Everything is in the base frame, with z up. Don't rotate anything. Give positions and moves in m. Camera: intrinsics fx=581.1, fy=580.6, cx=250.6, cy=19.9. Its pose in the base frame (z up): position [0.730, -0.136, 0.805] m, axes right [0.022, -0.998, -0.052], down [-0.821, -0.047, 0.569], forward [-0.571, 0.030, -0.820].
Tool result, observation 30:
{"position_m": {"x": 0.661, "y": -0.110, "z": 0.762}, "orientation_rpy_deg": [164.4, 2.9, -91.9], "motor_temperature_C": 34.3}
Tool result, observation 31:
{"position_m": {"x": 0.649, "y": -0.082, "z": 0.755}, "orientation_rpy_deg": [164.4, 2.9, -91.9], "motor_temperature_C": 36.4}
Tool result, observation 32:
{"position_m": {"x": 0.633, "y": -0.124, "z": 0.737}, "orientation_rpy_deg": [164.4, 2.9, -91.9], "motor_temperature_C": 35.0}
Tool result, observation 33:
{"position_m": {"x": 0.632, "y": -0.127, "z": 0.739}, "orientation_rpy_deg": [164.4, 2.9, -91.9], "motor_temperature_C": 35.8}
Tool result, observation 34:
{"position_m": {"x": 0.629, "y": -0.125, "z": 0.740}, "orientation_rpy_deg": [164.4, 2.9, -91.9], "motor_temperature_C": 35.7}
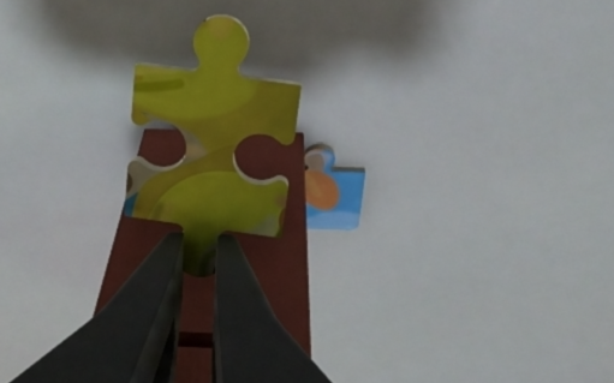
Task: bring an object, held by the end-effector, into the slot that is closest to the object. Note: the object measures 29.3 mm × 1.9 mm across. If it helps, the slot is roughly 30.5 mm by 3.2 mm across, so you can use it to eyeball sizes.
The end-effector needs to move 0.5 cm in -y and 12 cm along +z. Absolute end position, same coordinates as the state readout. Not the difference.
{"x": 0.629, "y": -0.130, "z": 0.860}
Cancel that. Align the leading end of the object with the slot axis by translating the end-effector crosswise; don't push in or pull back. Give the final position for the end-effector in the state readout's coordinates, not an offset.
{"x": 0.629, "y": -0.124, "z": 0.738}
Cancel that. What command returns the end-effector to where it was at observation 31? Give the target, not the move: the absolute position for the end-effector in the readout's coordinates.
{"x": 0.649, "y": -0.082, "z": 0.755}
